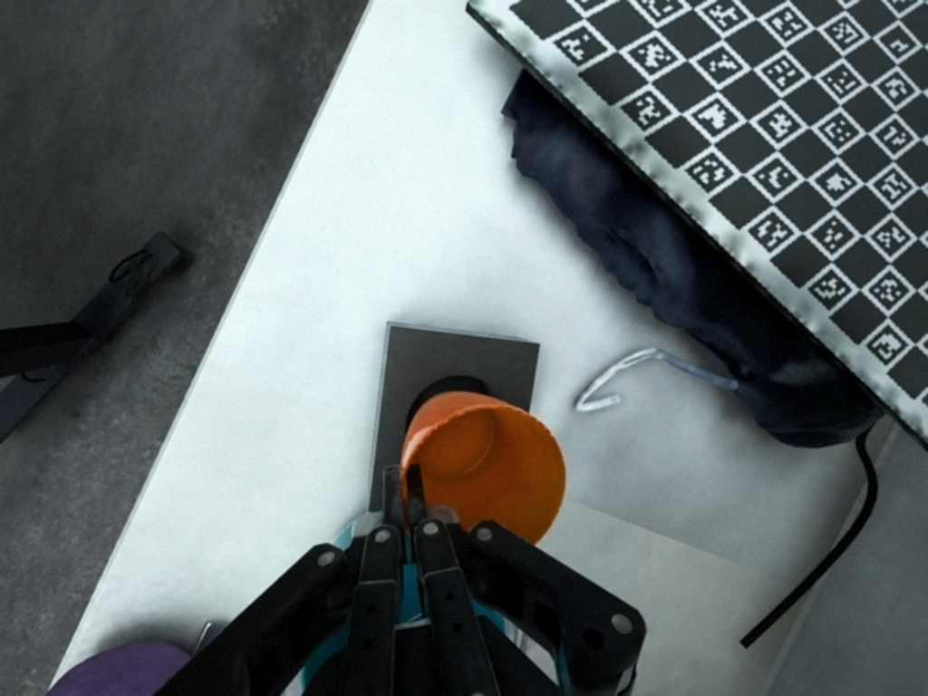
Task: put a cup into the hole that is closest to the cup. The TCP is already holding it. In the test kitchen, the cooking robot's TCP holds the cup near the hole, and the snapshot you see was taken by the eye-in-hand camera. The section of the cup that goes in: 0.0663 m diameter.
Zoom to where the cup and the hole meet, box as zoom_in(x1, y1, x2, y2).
zoom_in(360, 310, 550, 500)
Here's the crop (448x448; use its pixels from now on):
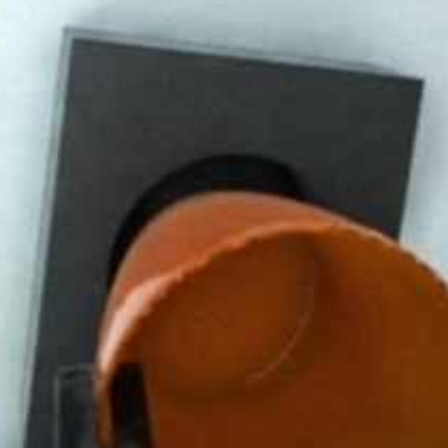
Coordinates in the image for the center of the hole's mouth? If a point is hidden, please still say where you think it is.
[231, 274]
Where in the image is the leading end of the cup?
[214, 284]
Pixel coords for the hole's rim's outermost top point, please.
[230, 153]
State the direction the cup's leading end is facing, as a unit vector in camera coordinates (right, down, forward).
[-0.24, -0.14, 0.96]
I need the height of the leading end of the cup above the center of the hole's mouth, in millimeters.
1 mm
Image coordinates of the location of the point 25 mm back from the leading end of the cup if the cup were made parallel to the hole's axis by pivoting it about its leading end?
[236, 318]
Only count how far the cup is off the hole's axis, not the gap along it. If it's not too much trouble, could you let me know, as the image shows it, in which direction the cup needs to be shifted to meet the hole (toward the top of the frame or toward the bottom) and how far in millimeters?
Toward the top of the frame, 2 mm
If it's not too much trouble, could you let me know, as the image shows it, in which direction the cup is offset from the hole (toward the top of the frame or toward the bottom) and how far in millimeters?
Toward the bottom of the frame, 2 mm
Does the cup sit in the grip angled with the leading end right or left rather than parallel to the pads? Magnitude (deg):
Left, 3°
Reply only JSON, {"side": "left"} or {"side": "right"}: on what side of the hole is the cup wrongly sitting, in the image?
{"side": "left"}
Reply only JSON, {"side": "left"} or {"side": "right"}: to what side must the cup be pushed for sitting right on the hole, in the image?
{"side": "right"}
